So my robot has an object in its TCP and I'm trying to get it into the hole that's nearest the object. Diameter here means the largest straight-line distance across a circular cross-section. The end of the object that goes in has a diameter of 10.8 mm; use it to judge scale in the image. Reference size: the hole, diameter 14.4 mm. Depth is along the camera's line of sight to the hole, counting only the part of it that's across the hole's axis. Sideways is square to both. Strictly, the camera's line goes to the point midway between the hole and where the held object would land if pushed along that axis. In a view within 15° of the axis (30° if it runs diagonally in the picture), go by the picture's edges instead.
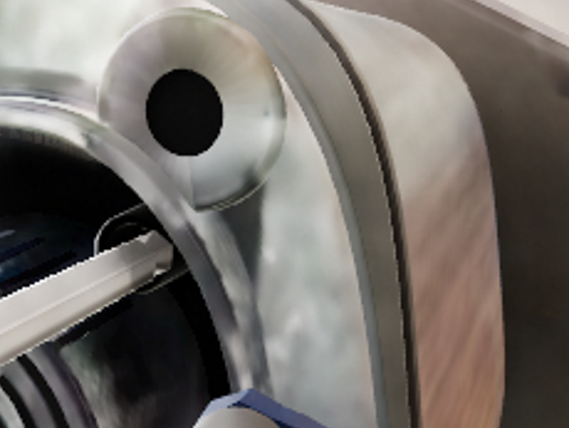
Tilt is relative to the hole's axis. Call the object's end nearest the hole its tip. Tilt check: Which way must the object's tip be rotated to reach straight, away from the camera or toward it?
The tip must be rotated 8° toward the camera.
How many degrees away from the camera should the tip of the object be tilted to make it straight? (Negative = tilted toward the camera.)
-8°
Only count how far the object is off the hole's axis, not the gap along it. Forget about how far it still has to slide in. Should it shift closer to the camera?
No
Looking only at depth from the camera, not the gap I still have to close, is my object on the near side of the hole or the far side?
It's on the near side.
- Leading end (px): (158, 251)
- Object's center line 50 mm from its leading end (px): (73, 293)
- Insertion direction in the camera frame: [0.48, -0.25, 0.84]
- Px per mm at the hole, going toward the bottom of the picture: 4.2
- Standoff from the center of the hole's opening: 2 mm
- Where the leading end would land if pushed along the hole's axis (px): (161, 249)
